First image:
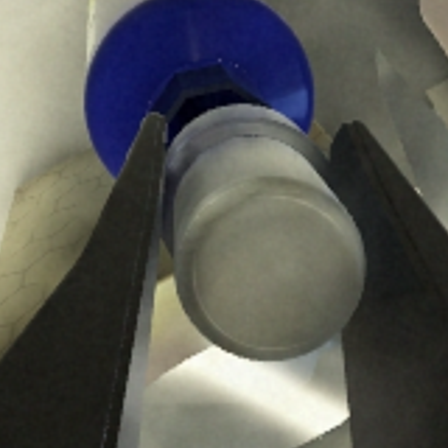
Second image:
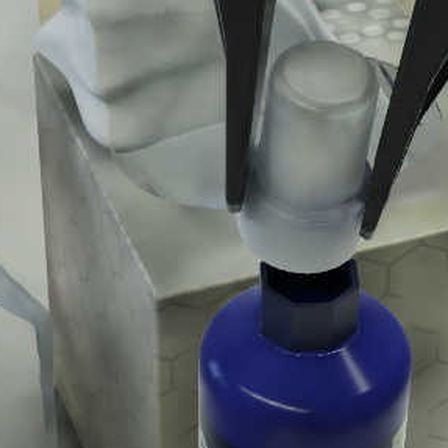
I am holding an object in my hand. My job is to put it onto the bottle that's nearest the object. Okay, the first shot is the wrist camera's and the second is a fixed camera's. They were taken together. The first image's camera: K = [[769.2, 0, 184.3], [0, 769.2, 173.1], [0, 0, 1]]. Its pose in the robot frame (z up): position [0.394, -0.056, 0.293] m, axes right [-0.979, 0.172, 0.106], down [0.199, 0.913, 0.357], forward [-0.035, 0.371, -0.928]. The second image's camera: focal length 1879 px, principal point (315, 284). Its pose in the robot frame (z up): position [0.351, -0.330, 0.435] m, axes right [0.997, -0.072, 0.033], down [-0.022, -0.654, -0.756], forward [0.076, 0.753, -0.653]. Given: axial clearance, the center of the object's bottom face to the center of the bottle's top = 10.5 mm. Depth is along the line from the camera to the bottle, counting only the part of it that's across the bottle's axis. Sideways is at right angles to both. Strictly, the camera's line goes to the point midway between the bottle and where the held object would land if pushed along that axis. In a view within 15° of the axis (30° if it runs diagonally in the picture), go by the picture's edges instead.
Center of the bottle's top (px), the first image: (217, 142)
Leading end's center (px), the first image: (240, 186)
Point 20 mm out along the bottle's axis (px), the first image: (235, 182)
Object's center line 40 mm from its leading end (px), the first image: (267, 256)
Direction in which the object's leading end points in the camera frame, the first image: [-0.01, -0.20, 0.98]
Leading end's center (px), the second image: (300, 224)
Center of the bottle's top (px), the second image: (309, 274)
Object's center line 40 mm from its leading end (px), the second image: (319, 99)
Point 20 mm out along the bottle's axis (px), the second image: (311, 205)
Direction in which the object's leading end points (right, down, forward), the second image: [-0.11, 0.63, 0.77]
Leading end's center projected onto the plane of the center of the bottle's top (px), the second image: (299, 260)
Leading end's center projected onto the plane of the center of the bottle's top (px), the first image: (231, 165)

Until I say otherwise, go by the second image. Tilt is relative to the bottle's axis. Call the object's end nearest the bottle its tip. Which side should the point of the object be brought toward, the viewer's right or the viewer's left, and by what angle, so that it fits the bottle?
The viewer's right, 4°

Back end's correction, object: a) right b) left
b

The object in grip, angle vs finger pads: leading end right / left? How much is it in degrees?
Right, 1 degree

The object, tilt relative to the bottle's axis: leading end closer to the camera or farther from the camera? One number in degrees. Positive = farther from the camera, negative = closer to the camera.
10

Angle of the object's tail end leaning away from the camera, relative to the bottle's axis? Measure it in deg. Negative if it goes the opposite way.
-10

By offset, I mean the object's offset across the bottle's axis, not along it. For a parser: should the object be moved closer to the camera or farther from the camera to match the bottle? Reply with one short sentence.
It should be moved closer to the camera.

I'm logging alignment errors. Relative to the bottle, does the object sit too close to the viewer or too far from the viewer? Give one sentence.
It sits too far from the viewer.

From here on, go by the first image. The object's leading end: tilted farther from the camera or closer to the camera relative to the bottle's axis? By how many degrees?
Farther, 11 degrees

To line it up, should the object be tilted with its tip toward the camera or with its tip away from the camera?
Tilt it 11° with its tip toward the camera.
